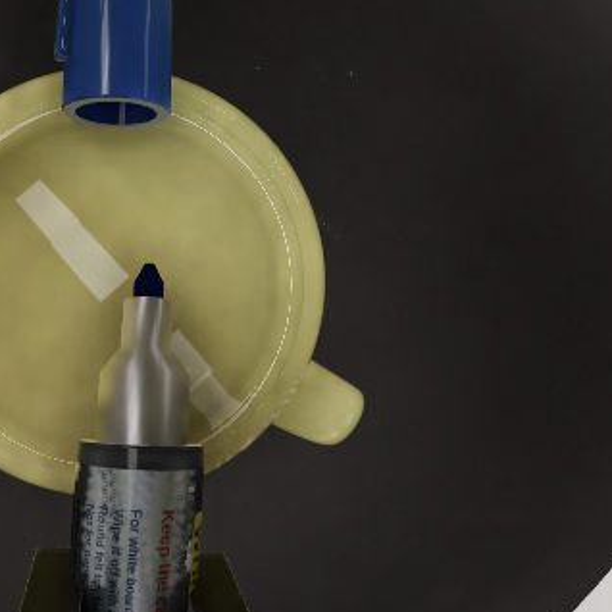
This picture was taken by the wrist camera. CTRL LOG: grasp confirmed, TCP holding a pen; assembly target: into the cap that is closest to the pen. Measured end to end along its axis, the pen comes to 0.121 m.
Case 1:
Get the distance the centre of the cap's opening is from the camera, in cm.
8.4 cm
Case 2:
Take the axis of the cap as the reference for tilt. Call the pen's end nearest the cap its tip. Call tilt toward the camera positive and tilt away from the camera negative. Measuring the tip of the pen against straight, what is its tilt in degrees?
-17.7°
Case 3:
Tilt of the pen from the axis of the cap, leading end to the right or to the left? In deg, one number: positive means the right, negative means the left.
0.9
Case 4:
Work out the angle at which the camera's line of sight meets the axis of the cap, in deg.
73.7 degrees
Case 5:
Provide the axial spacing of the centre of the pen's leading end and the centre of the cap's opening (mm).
23.4 mm
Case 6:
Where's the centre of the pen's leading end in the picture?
(149, 262)
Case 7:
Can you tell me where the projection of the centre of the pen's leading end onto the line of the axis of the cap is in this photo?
(110, 261)
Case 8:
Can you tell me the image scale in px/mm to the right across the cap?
6.2
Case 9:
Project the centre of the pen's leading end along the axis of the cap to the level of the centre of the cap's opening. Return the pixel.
(153, 115)
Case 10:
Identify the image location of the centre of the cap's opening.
(116, 113)
